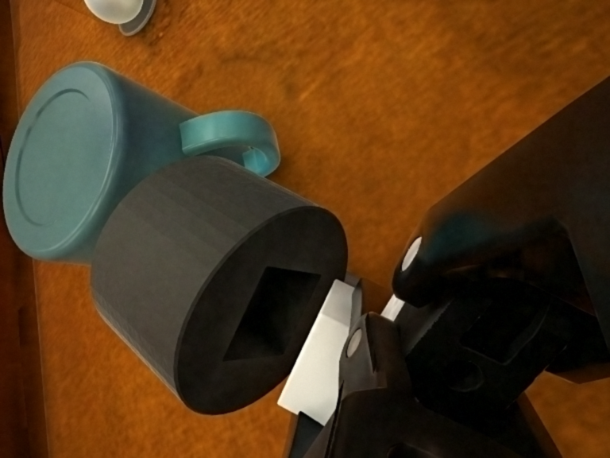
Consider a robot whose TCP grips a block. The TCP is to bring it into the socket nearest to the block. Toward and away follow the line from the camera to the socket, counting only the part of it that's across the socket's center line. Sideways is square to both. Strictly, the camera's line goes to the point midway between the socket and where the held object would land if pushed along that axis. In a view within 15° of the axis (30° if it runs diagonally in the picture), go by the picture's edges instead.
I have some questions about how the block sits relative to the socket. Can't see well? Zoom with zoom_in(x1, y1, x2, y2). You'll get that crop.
zoom_in(130, 200, 380, 450)
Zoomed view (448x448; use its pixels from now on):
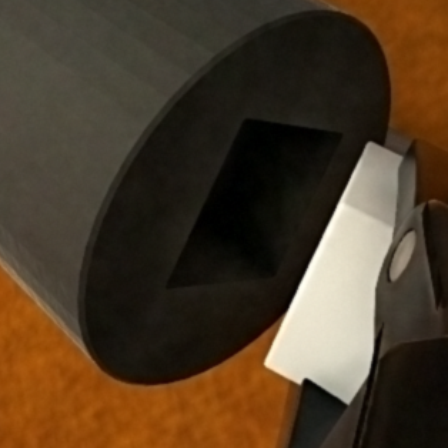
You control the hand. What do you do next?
Tilt the block's back end 10 deg toward the bottom of the picture and 26 deg toward the viewer, pivoting on its leading end. Turn it 10 deg clockwise, as seen from its back end. Then slide it straight in.
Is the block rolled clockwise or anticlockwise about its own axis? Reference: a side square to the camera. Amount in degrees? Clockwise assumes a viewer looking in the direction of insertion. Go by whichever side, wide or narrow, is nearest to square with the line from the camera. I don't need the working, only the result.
27 deg anticlockwise
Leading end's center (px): (319, 244)
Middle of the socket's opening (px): (260, 205)
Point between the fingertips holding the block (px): (419, 268)
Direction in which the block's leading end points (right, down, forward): [-0.90, -0.43, 0.10]
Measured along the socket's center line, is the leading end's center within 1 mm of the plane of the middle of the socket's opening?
No
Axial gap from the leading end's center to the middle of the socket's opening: 11.0 mm
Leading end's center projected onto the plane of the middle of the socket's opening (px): (261, 202)
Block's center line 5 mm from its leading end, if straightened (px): (347, 265)
